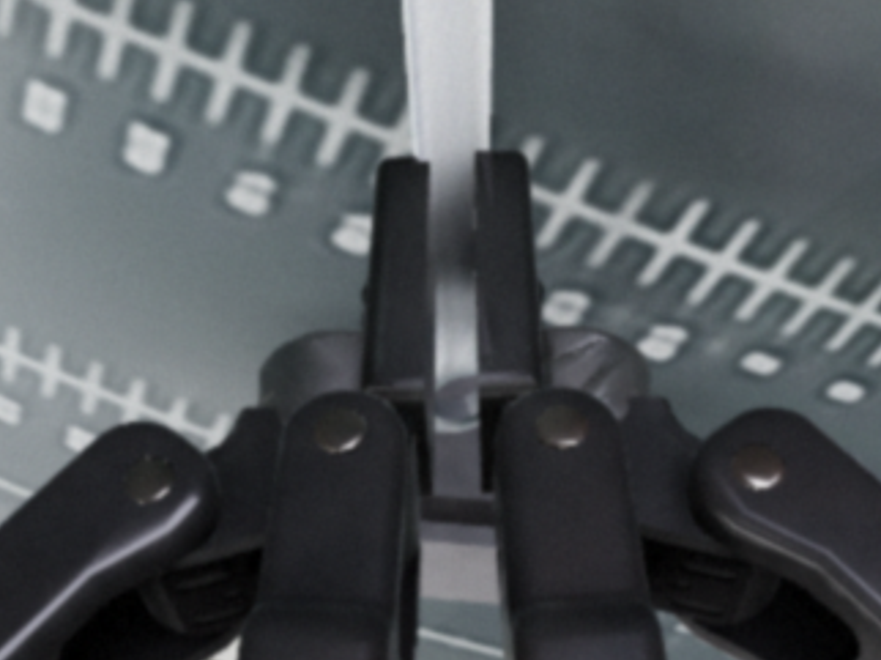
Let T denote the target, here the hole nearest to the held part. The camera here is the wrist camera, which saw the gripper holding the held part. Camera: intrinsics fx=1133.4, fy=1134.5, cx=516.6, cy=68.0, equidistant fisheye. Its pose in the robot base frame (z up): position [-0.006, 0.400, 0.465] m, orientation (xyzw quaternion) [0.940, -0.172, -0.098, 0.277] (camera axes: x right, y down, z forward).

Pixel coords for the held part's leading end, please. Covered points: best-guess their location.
[459, 421]
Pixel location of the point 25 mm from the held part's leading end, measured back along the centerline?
[455, 314]
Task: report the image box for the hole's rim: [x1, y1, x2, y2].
[406, 493, 511, 528]
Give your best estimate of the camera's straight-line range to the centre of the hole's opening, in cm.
19.7 cm
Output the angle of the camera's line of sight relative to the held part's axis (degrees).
37.2
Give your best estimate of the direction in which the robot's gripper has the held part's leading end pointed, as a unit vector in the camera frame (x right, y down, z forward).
[-0.01, 0.82, 0.57]
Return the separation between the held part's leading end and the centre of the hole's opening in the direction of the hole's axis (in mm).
21.9
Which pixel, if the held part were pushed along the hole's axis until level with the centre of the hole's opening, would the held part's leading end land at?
[463, 498]
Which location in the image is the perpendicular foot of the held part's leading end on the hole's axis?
[453, 433]
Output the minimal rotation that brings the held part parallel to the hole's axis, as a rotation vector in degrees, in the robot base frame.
[-1, 0, 1]
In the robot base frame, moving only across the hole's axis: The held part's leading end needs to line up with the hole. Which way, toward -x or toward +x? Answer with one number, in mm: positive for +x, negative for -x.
-0.5
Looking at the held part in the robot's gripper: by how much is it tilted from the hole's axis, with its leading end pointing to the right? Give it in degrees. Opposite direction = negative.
-0.6
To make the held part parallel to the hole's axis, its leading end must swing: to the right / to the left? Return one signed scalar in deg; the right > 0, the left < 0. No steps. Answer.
0.6
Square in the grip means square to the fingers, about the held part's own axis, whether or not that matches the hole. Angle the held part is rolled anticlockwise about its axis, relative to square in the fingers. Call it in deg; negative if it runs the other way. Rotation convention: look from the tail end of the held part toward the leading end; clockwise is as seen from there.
13.9
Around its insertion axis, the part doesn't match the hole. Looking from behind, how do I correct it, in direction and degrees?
Clockwise by 21.3°
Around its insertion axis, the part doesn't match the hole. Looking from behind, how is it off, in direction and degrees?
Counter-clockwise by 21.3°
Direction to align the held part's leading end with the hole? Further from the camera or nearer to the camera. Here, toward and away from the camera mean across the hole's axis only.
nearer
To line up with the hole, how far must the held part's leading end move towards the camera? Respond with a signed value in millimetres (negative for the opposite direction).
2.6
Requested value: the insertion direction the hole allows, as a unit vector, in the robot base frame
[-0.38, -0.93, 0.00]
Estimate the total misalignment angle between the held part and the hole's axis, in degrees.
1.4
